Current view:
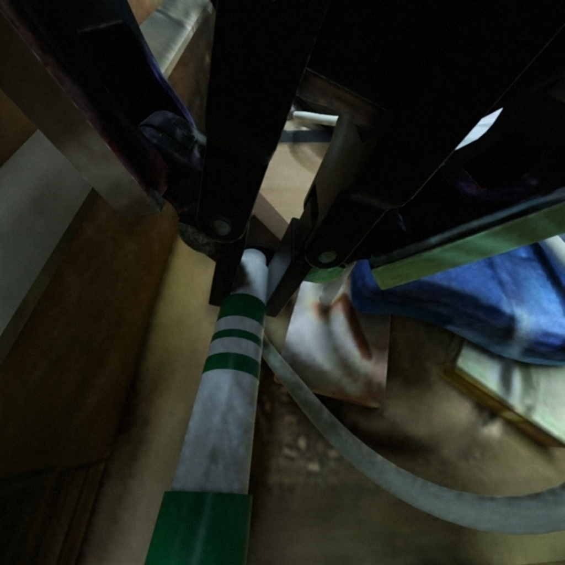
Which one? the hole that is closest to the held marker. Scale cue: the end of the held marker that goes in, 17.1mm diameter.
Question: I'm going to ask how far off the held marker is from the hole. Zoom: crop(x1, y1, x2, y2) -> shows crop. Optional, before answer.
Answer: crop(190, 210, 380, 400)
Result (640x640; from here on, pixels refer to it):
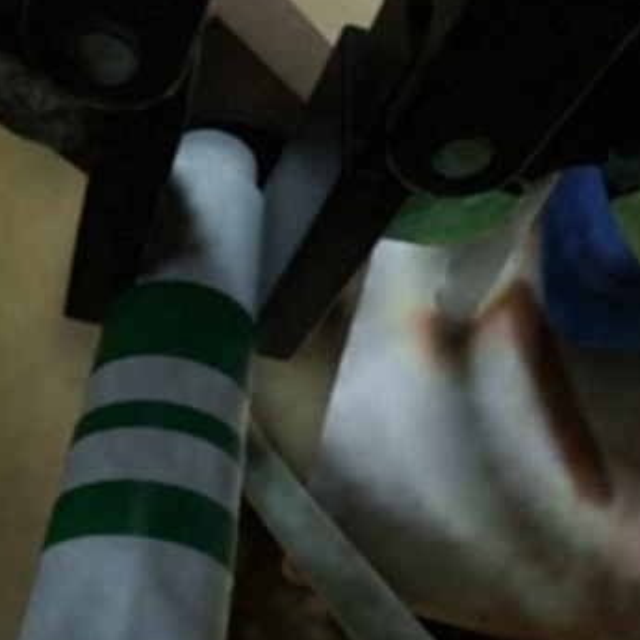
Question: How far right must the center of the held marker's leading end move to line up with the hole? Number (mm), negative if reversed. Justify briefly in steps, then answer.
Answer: Leading end at [210, 166], hole at [228, 173]
Gap along the axis ≈ 1.9 mm
Pushed straight in, it lands at [212, 158]
Its miss has a component of 18.4 px left
Scale that way ≈ 6.96 px/mm
Offset = 18.4 / 6.96 = 2.6 mm
Answer: 2.6
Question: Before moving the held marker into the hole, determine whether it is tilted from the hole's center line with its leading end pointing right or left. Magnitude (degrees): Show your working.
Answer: Leading end at [210, 166]
50 mm back along its center line: [149, 502]
If it were straight, that would be at [160, 502]
The difference has a component of 10.8 px left
At about 10.5 px/mm, that's 10.8 / 10.5 = 1.0 mm
Its rear end leans asin(1.0 / 50) = 1° that way, so its leading end points right
Answer: 1 degree right
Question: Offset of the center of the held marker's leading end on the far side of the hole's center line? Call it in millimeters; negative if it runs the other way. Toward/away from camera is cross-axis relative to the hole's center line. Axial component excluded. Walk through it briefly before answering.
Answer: Leading end at [210, 166], hole at [228, 173]
Gap along the axis ≈ 1.9 mm
Pushed straight in, it lands at [212, 158]
Its miss has a component of 12.4 px closer to the camera
Scale that way ≈ 5.29 px/mm
Offset = 12.4 / 5.29 = 2.3 mm
Answer: -2.3
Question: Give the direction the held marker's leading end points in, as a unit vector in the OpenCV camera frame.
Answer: [0.03, -0.72, 0.70]
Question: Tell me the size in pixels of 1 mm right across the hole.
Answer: 6.9
